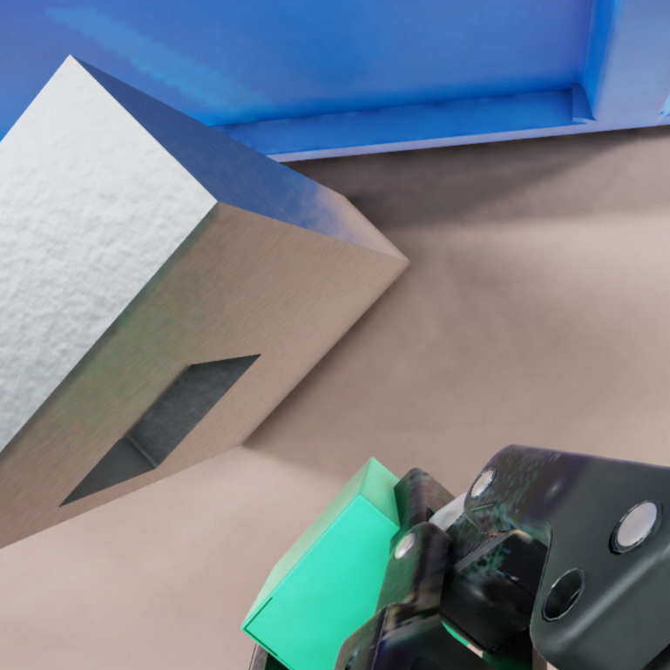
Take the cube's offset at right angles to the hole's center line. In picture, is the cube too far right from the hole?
Yes
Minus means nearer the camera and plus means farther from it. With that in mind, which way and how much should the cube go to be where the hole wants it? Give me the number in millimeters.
-3.1 mm
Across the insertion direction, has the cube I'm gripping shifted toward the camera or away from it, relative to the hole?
It has shifted away from the camera.
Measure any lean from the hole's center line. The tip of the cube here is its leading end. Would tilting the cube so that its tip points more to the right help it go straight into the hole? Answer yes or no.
yes
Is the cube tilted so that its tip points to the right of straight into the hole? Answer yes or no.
no
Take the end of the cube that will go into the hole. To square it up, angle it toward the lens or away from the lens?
Away from the lens
